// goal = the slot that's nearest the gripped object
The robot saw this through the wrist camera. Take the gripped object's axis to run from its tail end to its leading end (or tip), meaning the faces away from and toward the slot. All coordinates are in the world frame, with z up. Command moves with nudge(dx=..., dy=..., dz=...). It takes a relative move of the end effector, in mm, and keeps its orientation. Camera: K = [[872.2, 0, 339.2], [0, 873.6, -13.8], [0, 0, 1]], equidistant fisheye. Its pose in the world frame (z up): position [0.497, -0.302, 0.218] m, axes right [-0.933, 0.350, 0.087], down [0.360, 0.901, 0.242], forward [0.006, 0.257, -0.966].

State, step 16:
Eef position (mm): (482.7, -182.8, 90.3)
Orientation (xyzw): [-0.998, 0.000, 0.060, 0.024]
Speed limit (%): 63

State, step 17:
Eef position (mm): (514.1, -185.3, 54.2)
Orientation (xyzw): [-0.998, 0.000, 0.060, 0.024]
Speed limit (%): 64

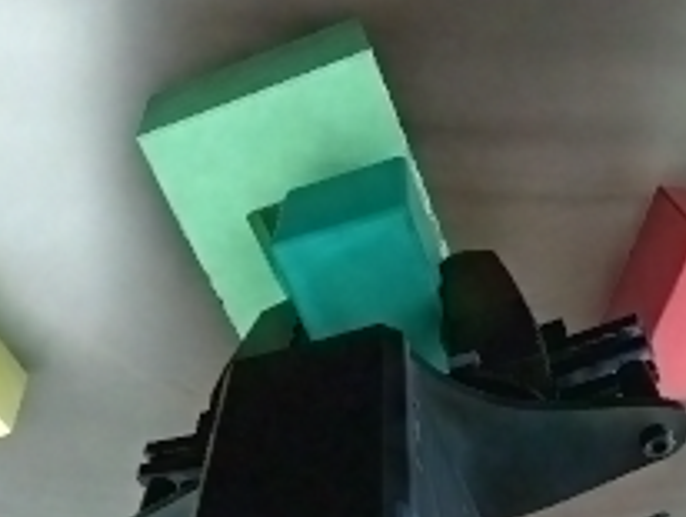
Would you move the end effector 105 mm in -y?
nudge(dx=0.0, dy=-105.0, dz=0.0)
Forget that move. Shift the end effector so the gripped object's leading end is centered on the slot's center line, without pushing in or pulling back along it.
nudge(dx=12.4, dy=8.8, dz=0.0)
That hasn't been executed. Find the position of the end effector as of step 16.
(482.7, -182.8, 90.3)
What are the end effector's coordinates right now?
(514.1, -185.3, 54.2)
